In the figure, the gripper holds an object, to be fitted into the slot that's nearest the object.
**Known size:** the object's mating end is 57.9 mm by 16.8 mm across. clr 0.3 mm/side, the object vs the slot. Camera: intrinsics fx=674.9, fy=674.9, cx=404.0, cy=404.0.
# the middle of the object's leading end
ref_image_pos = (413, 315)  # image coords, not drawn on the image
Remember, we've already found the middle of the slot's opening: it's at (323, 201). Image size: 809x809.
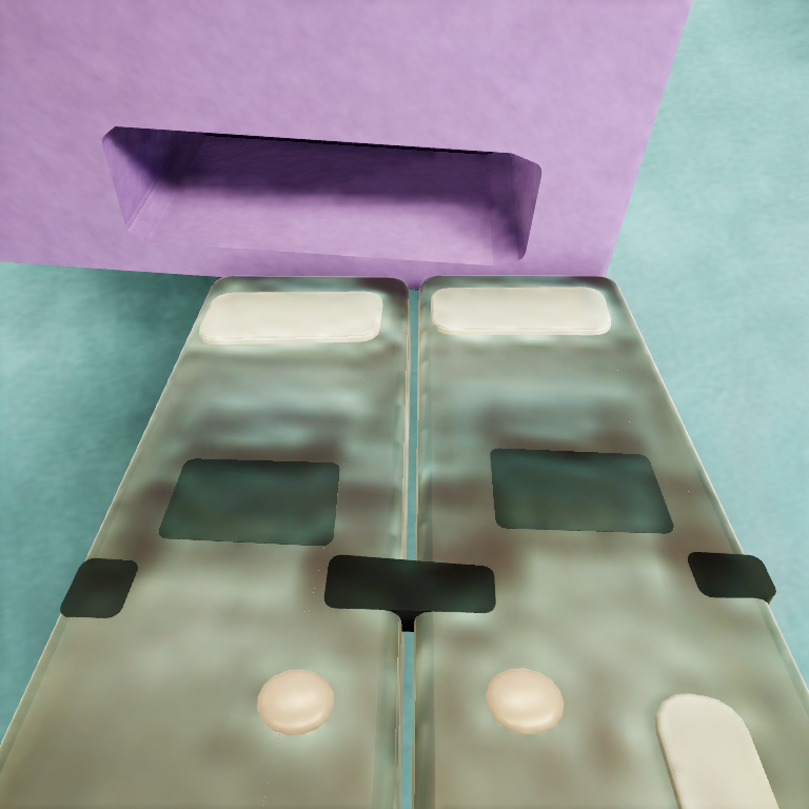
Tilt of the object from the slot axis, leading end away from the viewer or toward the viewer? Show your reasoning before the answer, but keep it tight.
If it were straight, the object would be seen about 39° from end-on
It's seen about 32° from end-on
Its back end leans 39 - 32 = 7° toward the viewer, so its leading end points away from the viewer
Answer: away
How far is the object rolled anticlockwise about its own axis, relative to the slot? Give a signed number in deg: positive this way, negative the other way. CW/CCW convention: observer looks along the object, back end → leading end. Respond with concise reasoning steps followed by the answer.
Across its leading end, its midline runs from (227, 315) to (602, 315)
Matched to the slot, that would run from (225, 305) to (600, 325)
So it's rolled about 4° anticlockwise
Answer: +4
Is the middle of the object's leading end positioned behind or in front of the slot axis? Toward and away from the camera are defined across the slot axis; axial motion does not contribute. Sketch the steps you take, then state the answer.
Leading end at (413, 315), slot at (323, 201)
Gap along the axis ≈ 5.1 mm
Pushed straight in, it lands at (415, 294)
Its miss has a component of 76.5 px away from the viewer
Scale that way ≈ 5.77 px/mm
Offset = 76.5 / 5.77 = 13.3 mm
Answer: behind
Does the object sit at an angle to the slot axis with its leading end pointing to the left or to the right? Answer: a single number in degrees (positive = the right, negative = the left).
-1
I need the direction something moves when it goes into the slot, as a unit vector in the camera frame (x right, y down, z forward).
[0.05, -0.72, 0.69]
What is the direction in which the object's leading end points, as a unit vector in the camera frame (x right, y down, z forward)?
[0.02, -0.64, 0.77]
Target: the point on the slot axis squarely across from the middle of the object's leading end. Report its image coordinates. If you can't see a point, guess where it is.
(318, 220)
